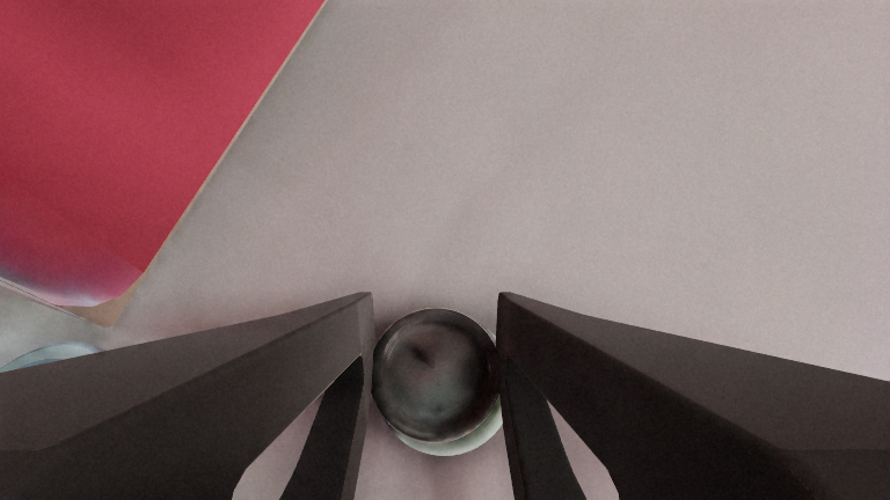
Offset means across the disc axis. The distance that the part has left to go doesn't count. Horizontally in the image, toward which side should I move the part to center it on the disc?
The right.

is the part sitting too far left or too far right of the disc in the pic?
too far left

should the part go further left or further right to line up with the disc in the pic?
further right
